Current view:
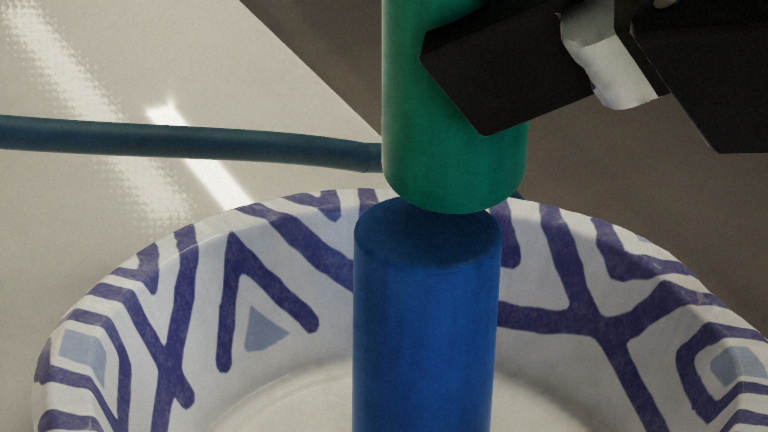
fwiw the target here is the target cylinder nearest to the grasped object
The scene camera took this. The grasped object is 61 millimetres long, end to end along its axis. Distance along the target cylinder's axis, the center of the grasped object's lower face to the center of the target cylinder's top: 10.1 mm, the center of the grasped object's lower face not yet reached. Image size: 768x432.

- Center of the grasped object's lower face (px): (453,166)
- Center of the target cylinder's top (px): (428,228)
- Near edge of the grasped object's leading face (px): (452,216)
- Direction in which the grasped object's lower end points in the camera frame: [0.00, 0.72, 0.70]
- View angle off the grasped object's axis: 47.5 deg
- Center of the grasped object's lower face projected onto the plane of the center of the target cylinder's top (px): (451,210)
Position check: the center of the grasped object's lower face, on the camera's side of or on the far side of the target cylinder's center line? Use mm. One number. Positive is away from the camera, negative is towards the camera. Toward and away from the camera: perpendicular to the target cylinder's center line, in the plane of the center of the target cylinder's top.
7.2
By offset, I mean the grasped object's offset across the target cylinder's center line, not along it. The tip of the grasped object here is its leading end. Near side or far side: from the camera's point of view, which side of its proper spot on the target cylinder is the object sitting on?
Far side
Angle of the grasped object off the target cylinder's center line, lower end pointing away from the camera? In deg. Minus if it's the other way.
13.6
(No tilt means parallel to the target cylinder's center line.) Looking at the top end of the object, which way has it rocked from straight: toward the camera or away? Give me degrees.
Toward the camera, 13.6°
